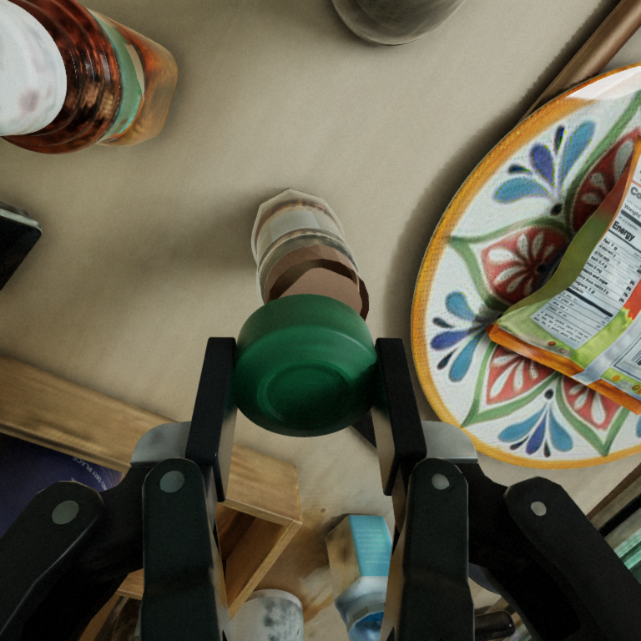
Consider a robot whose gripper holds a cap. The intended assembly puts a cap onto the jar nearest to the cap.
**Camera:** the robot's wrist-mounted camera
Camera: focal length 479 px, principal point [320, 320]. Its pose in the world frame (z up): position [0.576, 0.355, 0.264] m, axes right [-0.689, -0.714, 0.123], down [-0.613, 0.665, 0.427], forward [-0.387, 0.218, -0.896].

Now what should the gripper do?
Tilt the cap's tail end 6.4° right and 9.5° to the near side, pivoting on its leading end. Shift the cap 7.4 mm right. Then push it straight on.

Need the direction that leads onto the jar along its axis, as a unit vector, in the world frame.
[0.00, 0.00, -1.00]

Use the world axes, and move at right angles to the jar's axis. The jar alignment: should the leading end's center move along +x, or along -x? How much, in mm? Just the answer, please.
3.3 mm -x

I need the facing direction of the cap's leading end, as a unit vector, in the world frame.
[0.08, -0.18, -0.98]
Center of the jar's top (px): [319, 310]
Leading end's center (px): [305, 350]
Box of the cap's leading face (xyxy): [236, 293, 371, 398]
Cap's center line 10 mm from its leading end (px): [305, 372]
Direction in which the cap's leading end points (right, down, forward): [-0.05, -0.59, 0.81]
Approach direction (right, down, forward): [-0.12, -0.43, 0.90]
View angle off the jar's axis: 25.2°
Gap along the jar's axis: 23.1 mm
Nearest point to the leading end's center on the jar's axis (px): [328, 342]
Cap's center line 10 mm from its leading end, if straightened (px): [308, 367]
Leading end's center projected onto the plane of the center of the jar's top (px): [298, 317]
